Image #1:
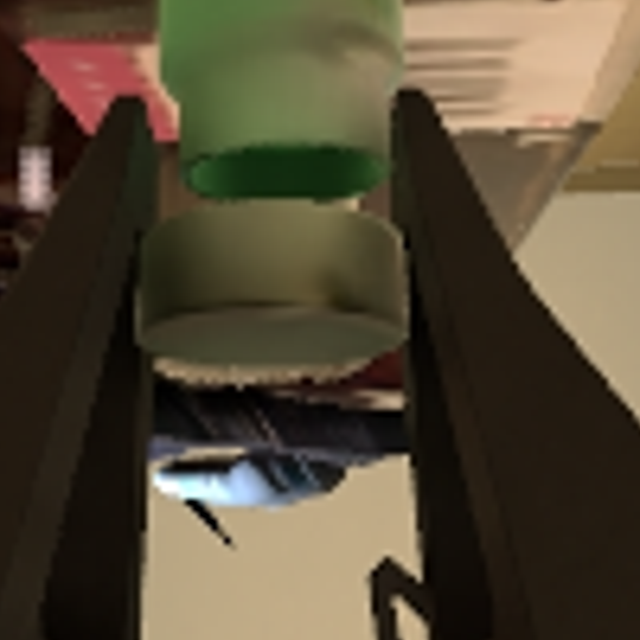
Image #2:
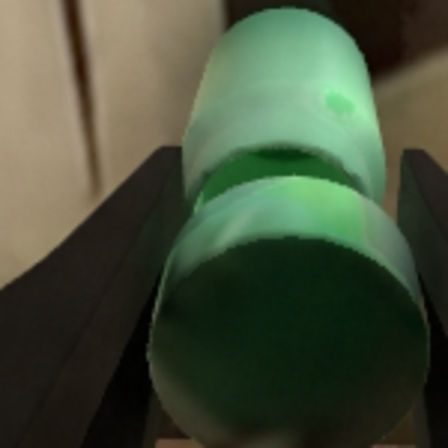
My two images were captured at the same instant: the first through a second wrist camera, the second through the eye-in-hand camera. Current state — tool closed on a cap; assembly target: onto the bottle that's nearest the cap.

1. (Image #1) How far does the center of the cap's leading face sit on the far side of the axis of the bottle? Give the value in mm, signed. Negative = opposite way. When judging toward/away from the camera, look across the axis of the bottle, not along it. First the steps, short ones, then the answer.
Image #1: leading end at (272, 246), bottle at (285, 178)
Image #2: leading end at (290, 285), bottle at (278, 231)
Let g be the gap along the axis, d the offset away from image #1's camera, and s the offset to the right in image #1
s ≈ -1.6 mm
In image #1 it looks 7.6 mm out along the axis: 0.95 g + 0.32 d = 7.6
In image #2 it looks 5.8 mm out along the axis: 0.53 g - 0.85 d = 5.8
Solving: g = 8.5 mm, d = -1.5 mm
Answer: -1.5
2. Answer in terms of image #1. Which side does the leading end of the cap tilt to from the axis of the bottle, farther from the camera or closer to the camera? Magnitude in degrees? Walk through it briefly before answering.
If it were straight, the cap would be seen about 75° from end-on
It's seen about 71° from end-on
Its rear end leans 75 - 71 = 4° closer to the camera, so its leading end points farther from the camera
Answer: Farther, 4°
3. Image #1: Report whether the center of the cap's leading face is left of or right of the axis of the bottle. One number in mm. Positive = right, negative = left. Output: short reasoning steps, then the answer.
Leading end at (272, 246), bottle at (285, 178)
Gap along the axis ≈ 8.6 mm
Pushed straight on, it lands at (271, 174)
Its miss has a component of 14.1 px left
Scale that way ≈ 8.62 px/mm
Offset = 14.1 / 8.62 = 1.6 mm
Answer: -1.6
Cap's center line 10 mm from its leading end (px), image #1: (272, 333)
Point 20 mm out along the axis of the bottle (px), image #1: (289, 349)
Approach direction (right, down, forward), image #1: [-0.03, -0.95, 0.30]
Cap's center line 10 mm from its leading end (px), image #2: (289, 353)
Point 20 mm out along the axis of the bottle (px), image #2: (273, 343)
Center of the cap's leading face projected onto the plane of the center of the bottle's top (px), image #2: (291, 242)
